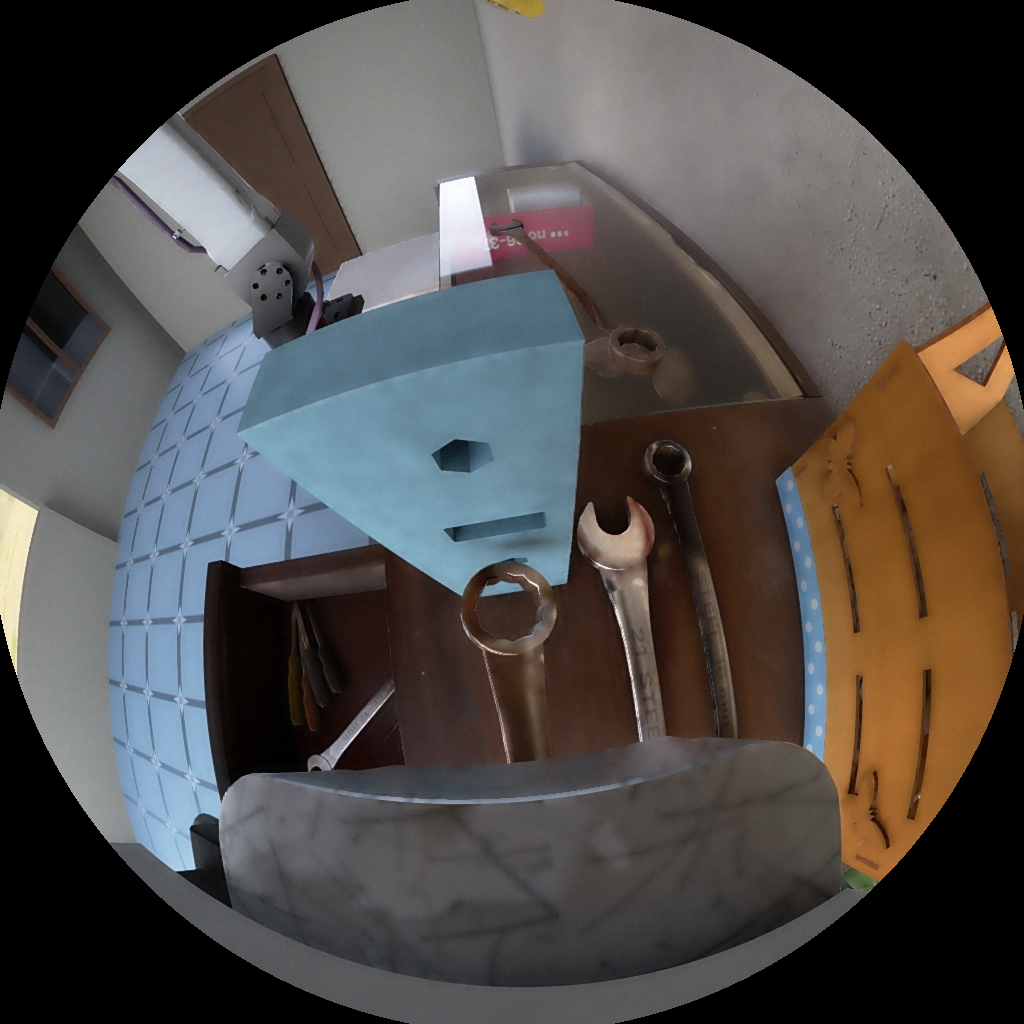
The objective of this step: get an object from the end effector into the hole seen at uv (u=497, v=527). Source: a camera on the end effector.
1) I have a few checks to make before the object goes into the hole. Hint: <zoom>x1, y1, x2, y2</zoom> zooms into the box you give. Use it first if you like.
<zoom>330, 360, 690, 720</zoom>
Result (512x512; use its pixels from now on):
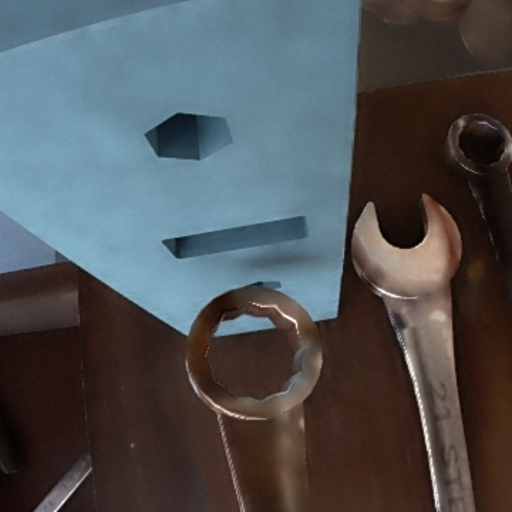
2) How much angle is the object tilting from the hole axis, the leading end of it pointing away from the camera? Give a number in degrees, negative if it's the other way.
0.4
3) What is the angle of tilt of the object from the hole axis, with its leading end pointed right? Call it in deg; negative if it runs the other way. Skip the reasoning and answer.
-0.2
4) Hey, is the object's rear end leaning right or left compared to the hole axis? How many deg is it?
right, 0.2 degrees
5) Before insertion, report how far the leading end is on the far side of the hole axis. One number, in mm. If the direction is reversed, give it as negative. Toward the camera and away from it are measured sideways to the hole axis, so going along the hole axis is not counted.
15
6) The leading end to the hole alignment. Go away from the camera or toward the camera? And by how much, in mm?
toward, 15 mm
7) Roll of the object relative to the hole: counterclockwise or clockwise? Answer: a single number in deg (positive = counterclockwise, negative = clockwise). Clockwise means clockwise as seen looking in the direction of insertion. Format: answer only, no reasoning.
-15.4
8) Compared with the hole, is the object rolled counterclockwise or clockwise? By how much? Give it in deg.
clockwise, 15.4 degrees
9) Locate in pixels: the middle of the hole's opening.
(237, 238)
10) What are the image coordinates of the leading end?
(244, 291)
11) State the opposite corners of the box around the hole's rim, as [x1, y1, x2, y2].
[159, 214, 309, 259]
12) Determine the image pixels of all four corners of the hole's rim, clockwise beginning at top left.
(159, 240), (307, 214), (309, 237), (177, 259)
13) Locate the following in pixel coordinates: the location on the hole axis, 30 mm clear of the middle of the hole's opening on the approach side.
(256, 382)
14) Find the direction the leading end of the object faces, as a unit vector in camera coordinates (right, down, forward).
[-0.14, -0.91, 0.40]
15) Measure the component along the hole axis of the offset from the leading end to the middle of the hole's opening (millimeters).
8 mm
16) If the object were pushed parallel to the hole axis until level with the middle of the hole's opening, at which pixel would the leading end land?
(240, 261)
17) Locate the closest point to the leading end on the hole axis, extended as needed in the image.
(242, 273)
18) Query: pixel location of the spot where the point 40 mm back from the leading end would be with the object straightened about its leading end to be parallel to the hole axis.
(267, 465)
